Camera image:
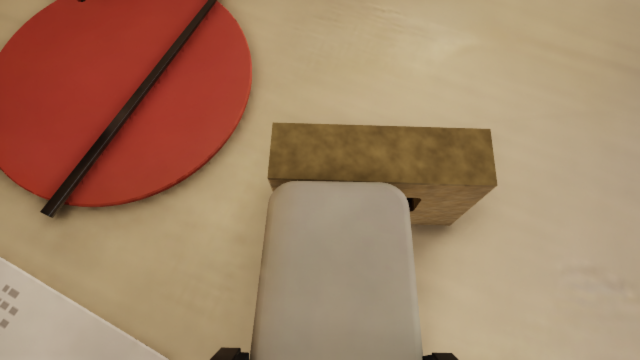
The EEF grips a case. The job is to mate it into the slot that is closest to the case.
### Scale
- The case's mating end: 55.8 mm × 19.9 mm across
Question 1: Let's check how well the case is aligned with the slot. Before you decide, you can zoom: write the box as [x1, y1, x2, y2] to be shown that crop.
[250, 40, 570, 360]
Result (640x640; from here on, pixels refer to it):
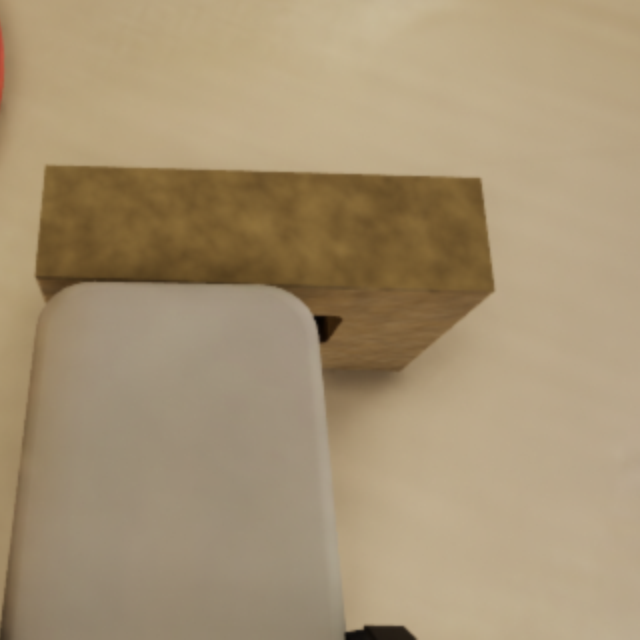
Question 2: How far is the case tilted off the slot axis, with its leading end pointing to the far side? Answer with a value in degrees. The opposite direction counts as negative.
11
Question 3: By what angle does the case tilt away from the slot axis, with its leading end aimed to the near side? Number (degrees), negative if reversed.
-11
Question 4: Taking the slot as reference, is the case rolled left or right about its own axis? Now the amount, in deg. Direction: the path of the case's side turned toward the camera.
1° left
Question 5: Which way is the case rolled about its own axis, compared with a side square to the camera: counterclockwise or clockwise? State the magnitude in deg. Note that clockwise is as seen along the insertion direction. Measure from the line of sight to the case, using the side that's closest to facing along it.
0°
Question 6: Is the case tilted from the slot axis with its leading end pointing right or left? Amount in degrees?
1° left
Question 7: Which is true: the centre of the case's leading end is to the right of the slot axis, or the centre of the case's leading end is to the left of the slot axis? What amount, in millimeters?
9 mm left
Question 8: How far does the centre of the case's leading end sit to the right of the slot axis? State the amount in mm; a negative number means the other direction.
-9
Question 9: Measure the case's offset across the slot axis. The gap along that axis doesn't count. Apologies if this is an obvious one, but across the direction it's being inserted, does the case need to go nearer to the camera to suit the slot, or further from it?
further
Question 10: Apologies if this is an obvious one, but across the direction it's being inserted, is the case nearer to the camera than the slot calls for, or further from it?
nearer
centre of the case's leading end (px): [176, 303]
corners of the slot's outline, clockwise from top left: [91, 307], [345, 316], [325, 344], [98, 335]
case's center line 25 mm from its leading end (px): [174, 413]
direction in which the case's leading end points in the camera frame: [0.04, -0.85, 0.53]
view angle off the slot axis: 72°
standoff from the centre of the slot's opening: 3 mm
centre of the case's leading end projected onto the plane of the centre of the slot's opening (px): [176, 287]
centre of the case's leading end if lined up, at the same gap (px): [214, 340]
